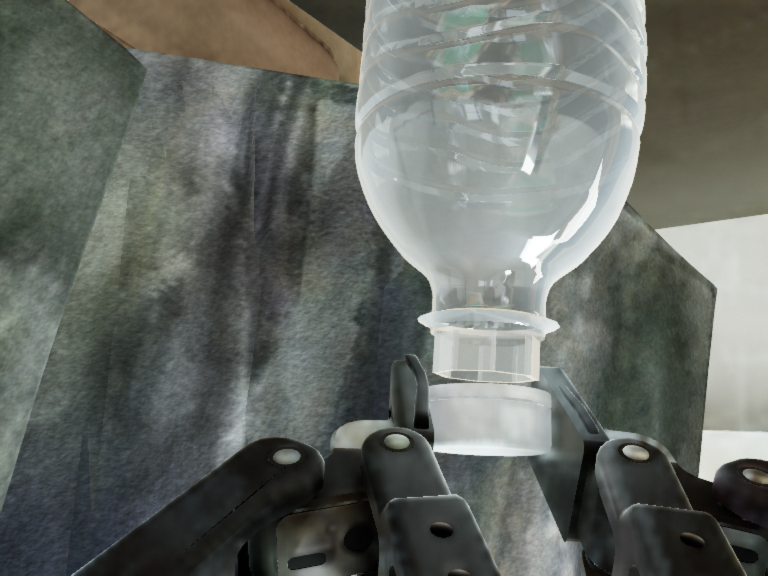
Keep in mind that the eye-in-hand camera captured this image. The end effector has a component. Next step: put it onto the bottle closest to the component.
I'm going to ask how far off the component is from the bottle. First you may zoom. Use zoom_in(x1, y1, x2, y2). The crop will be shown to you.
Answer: zoom_in(400, 280, 590, 470)
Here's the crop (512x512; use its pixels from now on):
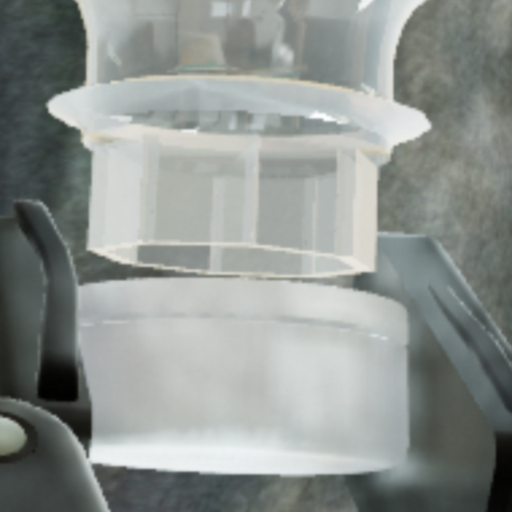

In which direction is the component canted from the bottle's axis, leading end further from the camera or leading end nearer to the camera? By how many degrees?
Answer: 3° further

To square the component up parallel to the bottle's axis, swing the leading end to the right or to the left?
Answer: Right

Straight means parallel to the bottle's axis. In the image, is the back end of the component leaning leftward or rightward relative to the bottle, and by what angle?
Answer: Rightward, 2°

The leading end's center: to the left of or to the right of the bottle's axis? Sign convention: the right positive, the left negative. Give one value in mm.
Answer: -0.4

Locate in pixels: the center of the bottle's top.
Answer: (232, 260)

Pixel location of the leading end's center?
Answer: (224, 306)

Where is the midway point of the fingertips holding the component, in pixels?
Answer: (194, 328)

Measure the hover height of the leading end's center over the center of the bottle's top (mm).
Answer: 3.9

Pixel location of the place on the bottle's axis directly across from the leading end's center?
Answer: (230, 308)

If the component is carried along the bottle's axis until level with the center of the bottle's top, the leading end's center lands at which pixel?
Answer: (226, 258)
